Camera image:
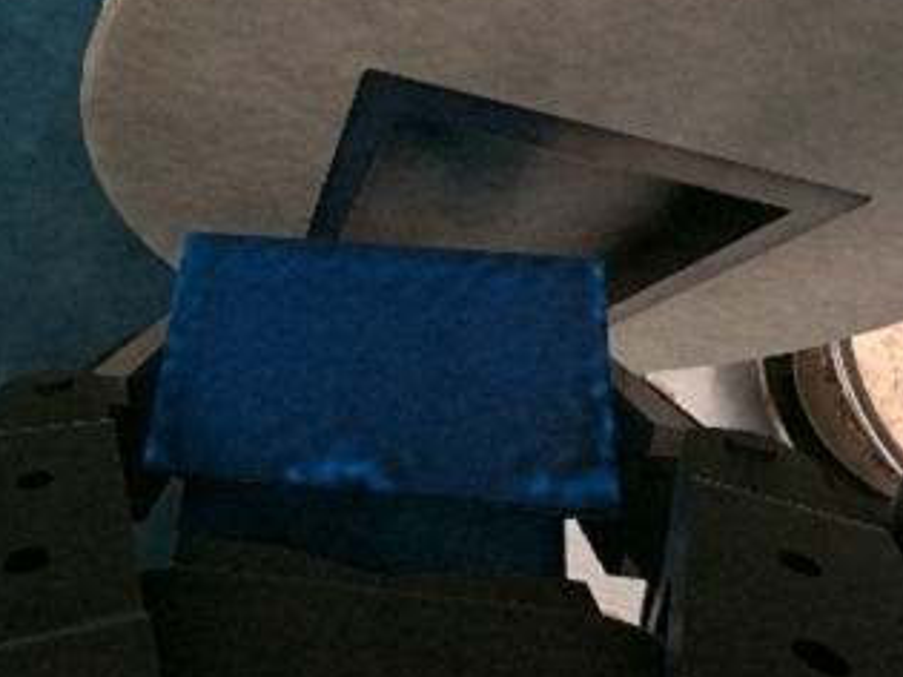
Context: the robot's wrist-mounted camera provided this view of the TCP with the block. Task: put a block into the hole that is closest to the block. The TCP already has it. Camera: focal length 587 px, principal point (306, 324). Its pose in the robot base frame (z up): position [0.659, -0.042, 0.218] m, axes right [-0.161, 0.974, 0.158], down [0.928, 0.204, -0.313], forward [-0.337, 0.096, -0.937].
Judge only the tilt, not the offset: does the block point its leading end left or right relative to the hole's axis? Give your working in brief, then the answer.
Leading end at (376, 315)
30 mm back along its center line: (366, 467)
If it were straight, that would be at (357, 466)
The difference has a component of 9.0 px right
At about 5.43 px/mm, that's 9.0 / 5.43 = 1.7 mm
Its tail end leans asin(1.7 / 30) = 3° that way, so its leading end points left
So: Left

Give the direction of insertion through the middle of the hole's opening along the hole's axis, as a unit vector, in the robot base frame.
[-1.00, 0.00, 0.00]

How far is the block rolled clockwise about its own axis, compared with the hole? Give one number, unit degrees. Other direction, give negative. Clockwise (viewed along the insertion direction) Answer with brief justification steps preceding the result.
Across its leading end, its midline runs from (222, 303) to (538, 327)
Matched to the hole, that would run from (219, 291) to (524, 338)
So it's rolled about 12° counterclockwise
So: -12

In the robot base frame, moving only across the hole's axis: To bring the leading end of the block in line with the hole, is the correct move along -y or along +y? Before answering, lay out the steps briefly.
Move right ≈ 23.5 mm, along [0.00, 0.95, 0.33]
Move farther from the camera ≈ 0.6 mm, along [0.00, 0.33, -0.95]
y: 23.5 × 0.95 + 0.6 × 0.33 = 22.5 mm
So: +y

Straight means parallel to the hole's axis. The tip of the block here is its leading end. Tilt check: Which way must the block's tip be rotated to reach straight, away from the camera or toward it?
The tip must be rotated 2° away from the camera.

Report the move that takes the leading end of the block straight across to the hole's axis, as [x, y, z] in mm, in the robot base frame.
[0.0, 22.4, 7.1]
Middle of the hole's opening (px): (502, 253)
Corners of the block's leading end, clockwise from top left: (183, 230), (606, 258), (497, 368), (246, 348)
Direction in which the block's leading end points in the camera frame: [0.10, -0.94, 0.32]
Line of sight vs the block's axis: 70°
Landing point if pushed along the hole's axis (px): (386, 245)
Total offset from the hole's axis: 23.5 mm
